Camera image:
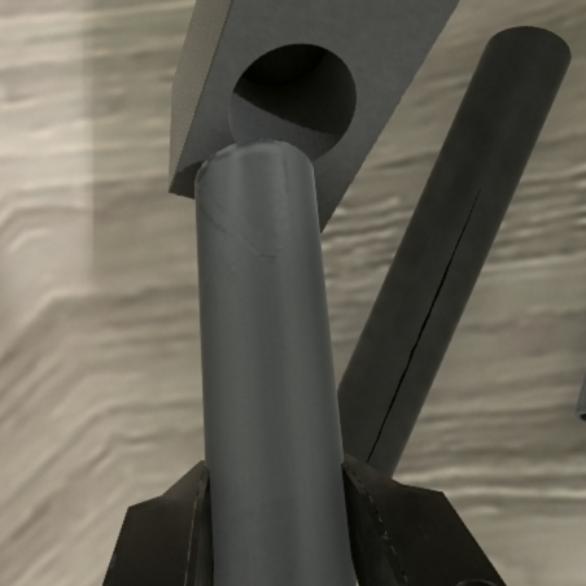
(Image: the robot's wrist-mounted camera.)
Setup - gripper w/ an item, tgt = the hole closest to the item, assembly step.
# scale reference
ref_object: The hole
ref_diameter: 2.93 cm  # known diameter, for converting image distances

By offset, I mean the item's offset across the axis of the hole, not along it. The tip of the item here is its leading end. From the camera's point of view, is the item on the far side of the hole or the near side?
The far side

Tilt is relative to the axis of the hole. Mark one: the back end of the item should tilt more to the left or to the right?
right

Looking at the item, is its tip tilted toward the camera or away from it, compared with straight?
toward

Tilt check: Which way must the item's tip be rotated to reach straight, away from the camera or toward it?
The tip must be rotated 17° away from the camera.

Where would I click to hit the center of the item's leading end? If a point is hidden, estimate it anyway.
(253, 180)

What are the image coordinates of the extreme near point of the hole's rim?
(285, 45)

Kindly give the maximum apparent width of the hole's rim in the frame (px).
135 px

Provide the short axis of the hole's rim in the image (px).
116 px

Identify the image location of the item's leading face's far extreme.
(260, 215)

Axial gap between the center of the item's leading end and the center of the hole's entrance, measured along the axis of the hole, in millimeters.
10.2 mm

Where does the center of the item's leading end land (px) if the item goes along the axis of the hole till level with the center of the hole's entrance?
(251, 155)
